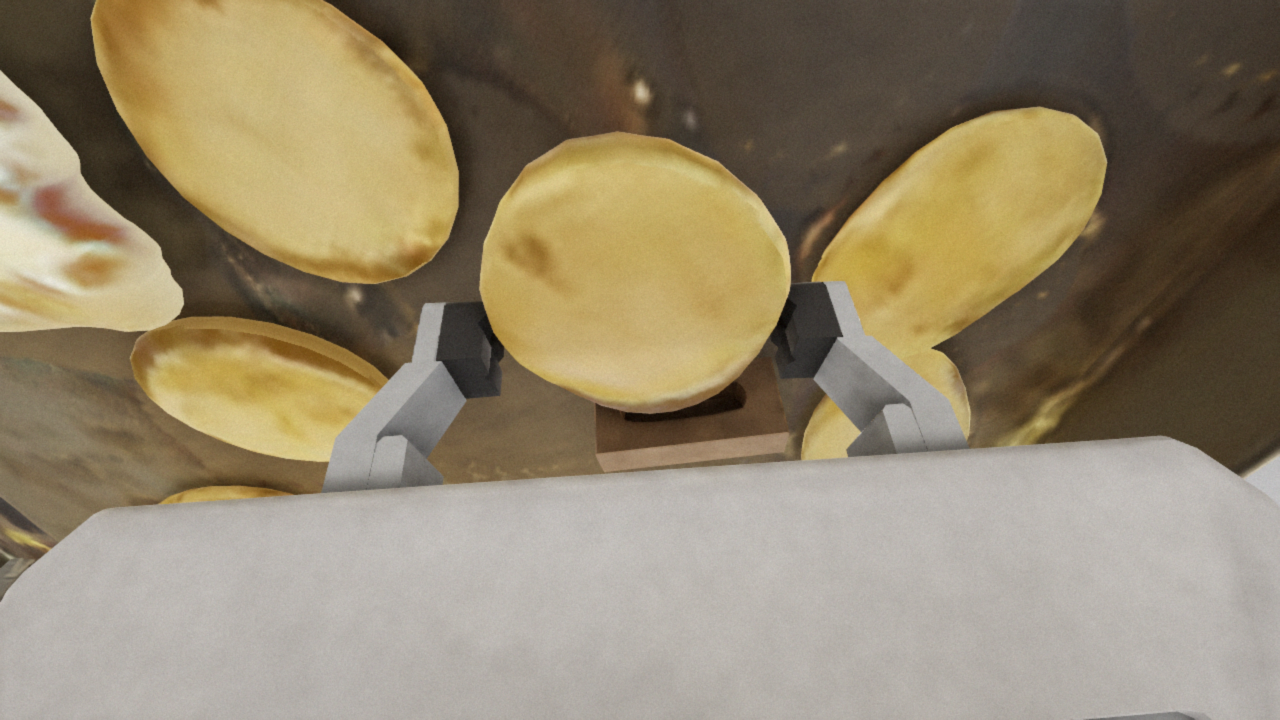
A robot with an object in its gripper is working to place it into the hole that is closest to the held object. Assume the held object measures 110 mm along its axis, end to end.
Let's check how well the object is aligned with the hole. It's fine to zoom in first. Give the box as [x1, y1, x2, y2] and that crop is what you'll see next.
[270, 0, 890, 620]
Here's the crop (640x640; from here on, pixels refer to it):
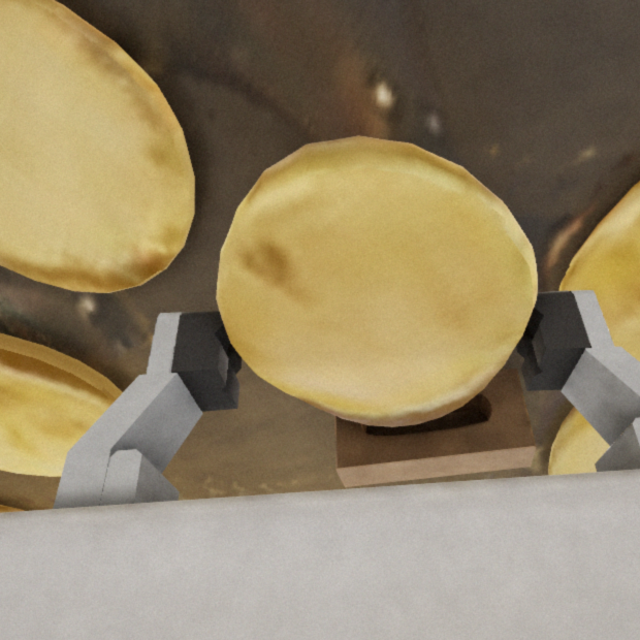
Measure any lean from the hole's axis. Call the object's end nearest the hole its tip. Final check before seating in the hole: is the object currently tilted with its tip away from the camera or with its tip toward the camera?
It is tilted with its tip 6° away from the camera.
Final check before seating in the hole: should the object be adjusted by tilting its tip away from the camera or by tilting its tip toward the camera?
It should be adjusted by tilting its tip 6° toward the camera.
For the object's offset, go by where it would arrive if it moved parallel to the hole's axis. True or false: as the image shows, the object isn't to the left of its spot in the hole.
False
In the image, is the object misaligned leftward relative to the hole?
Yes
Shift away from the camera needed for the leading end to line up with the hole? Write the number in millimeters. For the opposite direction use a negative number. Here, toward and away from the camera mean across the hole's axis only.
0.5
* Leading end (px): (403, 417)
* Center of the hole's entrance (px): (425, 415)
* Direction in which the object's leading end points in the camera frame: [0.11, 0.43, 0.90]
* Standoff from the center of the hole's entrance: 1.3 mm
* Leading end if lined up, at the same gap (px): (425, 413)
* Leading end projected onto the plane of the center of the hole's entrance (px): (404, 419)
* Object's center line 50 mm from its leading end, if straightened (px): (386, 326)
